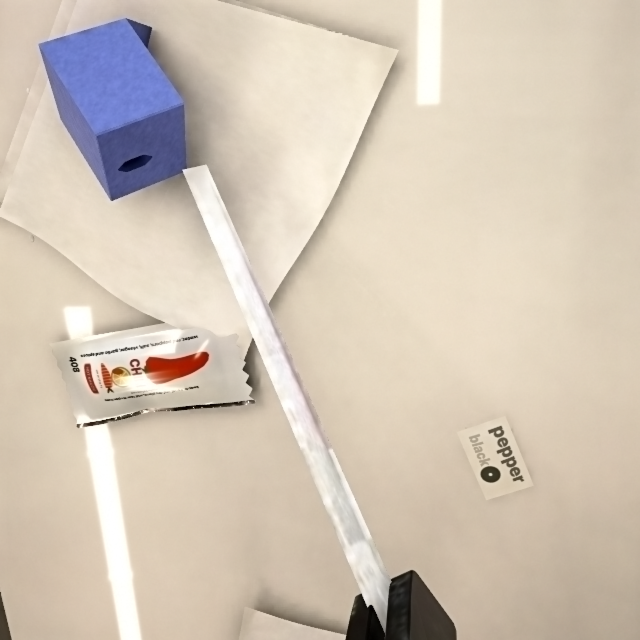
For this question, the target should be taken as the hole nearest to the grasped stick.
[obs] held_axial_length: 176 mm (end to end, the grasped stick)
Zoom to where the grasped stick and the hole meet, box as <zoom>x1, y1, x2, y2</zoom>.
<zoom>100, 90, 270, 260</zoom>
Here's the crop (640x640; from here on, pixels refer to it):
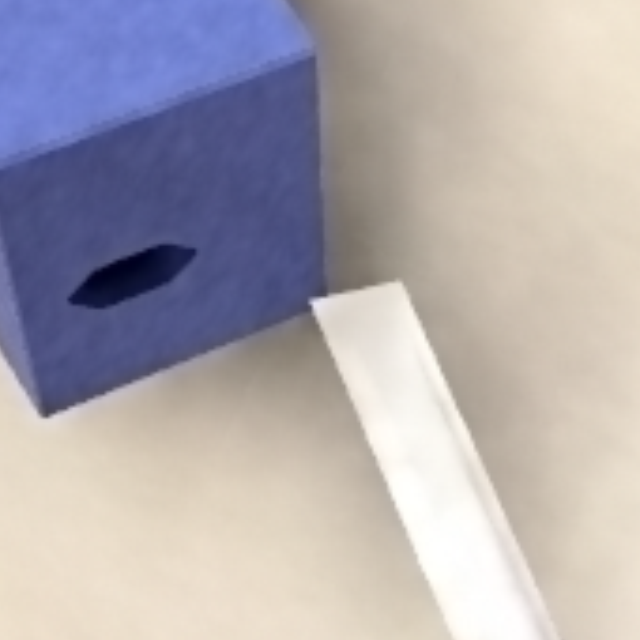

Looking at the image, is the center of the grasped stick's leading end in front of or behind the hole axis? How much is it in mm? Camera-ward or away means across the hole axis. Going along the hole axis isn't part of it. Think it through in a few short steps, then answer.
Leading end at (355, 291), hole at (133, 276)
Gap along the axis ≈ 11.3 mm
Pushed straight in, it lands at (295, 201)
Its miss has a component of 22.5 px away from the viewer
Scale that way ≈ 6.76 px/mm
Offset = 22.5 / 6.76 = 3.3 mm
=> Behind, 3.3 mm

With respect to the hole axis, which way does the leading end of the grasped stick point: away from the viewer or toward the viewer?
Away

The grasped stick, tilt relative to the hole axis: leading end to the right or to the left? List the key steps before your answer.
Leading end at (355, 291)
30 mm back along its center line: (470, 554)
If it were straight, that would be at (525, 542)
The difference has a component of 54.3 px to the left
At about 11.53 px/mm, that's 54.3 / 11.53 = 4.7 mm
Its rear end leans asin(4.7 / 30) = 9° that way, so its leading end points to the right
=> Right
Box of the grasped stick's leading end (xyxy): [310, 279, 400, 302]
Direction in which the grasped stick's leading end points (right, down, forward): [-0.40, -0.84, 0.36]
